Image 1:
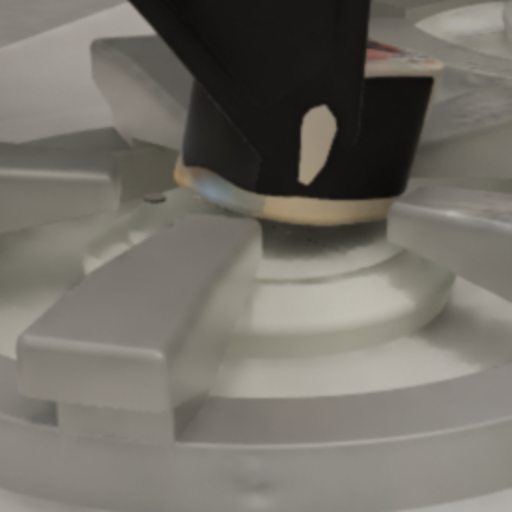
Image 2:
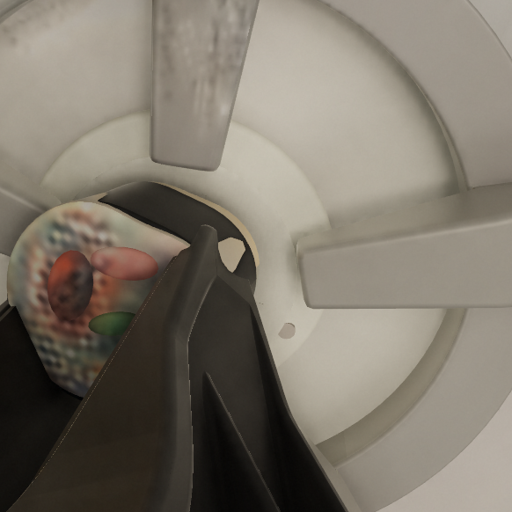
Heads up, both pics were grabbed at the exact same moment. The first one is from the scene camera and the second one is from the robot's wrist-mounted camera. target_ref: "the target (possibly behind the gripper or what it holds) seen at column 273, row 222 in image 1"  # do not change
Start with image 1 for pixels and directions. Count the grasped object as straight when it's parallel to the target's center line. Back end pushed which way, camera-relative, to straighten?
Toward the camera.
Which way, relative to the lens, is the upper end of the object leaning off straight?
Away from the lens
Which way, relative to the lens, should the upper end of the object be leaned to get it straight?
Toward the lens
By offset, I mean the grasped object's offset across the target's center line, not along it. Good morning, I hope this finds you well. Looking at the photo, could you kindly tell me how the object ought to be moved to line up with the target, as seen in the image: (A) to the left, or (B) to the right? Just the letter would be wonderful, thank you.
A
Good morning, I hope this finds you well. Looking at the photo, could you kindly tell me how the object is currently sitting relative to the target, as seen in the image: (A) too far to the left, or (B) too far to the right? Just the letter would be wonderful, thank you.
B
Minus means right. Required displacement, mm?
1.8 mm
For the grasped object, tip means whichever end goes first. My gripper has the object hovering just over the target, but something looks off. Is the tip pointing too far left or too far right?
Too far left.
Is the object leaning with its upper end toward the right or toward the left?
Its upper end is leaning toward the right.
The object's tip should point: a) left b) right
b
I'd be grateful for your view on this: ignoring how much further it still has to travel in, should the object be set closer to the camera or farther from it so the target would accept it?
farther
